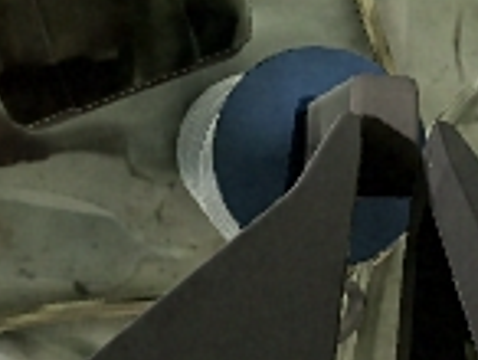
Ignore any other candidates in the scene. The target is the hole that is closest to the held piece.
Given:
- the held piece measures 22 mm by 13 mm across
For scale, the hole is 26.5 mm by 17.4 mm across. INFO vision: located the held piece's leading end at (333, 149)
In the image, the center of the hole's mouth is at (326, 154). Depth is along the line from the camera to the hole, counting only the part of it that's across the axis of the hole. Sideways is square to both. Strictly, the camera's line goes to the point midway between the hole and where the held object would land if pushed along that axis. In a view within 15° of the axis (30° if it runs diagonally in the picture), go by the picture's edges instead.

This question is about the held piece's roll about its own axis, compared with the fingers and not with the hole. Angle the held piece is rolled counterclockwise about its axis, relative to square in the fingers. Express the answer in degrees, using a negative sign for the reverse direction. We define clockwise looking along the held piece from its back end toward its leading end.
11
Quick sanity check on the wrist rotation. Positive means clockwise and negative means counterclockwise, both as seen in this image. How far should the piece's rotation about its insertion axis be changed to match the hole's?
8°
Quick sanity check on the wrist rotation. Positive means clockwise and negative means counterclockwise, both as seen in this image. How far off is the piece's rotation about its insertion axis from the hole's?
-8°
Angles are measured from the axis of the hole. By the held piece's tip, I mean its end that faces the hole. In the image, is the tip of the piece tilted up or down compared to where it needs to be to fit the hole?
up
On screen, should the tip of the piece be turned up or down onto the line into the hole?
down
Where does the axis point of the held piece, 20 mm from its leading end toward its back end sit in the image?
(359, 142)
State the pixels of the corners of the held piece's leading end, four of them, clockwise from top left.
(306, 100), (361, 102), (360, 198), (304, 198)
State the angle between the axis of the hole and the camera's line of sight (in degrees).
19
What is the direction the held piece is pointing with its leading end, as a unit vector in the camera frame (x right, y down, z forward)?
[-0.31, 0.05, 0.95]
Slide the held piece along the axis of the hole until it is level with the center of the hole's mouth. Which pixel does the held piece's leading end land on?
(327, 153)
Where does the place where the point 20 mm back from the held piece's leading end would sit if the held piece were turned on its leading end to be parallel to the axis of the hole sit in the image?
(362, 132)
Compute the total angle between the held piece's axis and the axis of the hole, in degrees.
6
